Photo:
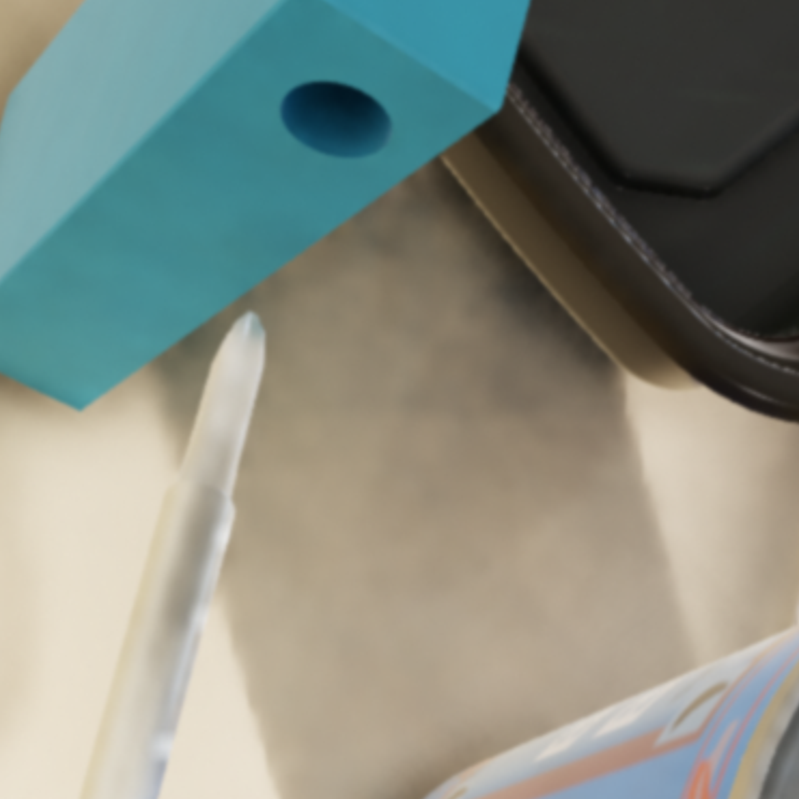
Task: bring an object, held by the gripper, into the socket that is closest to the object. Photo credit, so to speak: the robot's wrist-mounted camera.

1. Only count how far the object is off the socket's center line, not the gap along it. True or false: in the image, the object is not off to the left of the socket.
False
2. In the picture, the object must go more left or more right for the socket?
More right
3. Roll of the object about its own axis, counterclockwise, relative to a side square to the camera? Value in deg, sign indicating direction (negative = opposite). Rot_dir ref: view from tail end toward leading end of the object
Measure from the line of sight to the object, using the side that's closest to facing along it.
-11
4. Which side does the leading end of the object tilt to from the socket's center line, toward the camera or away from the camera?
away
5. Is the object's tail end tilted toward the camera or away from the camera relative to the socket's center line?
toward
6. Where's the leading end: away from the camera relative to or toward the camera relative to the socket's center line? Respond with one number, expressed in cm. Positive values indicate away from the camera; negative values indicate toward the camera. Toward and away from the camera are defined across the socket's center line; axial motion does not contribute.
0.31
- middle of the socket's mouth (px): (336, 120)
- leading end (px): (251, 314)
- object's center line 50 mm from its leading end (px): (131, 750)
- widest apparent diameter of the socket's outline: 114 px
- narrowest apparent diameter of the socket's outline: 72 px
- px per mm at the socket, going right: 9.7
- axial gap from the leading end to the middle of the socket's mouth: 2.07 cm
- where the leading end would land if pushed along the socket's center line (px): (302, 130)
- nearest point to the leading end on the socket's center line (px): (284, 308)
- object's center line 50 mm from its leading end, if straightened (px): (126, 770)
